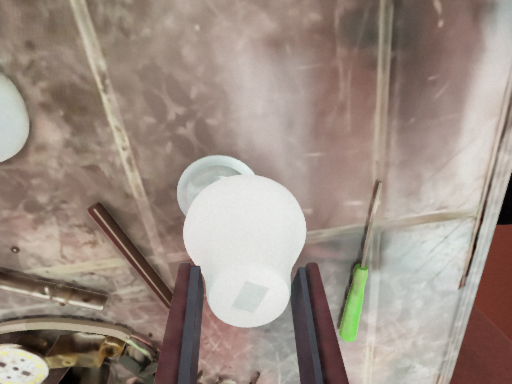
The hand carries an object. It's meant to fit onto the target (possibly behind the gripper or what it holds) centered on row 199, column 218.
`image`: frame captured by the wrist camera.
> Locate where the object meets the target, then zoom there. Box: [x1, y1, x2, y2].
[140, 130, 360, 350]
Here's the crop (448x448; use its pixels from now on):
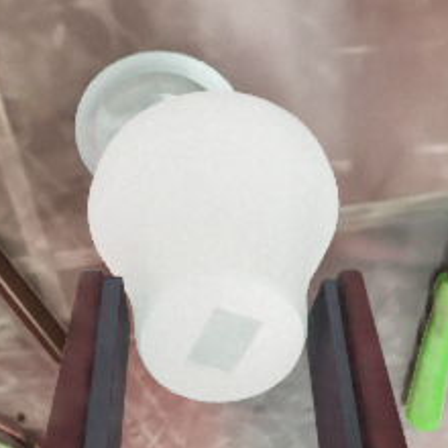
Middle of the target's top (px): [160, 141]
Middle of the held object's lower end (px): [214, 198]
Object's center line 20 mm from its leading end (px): [216, 248]
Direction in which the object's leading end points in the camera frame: [-0.07, -0.42, 0.91]
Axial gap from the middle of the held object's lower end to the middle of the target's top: 29.8 mm
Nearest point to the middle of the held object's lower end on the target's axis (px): [153, 193]
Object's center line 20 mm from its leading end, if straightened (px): [216, 246]
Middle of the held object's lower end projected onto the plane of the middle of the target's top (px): [211, 146]
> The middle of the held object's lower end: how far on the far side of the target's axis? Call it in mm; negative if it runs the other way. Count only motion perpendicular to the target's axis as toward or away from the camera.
0.6
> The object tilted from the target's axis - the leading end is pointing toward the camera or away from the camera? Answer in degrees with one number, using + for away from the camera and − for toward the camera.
-1
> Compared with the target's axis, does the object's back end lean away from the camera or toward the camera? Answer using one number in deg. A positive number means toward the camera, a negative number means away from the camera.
-1
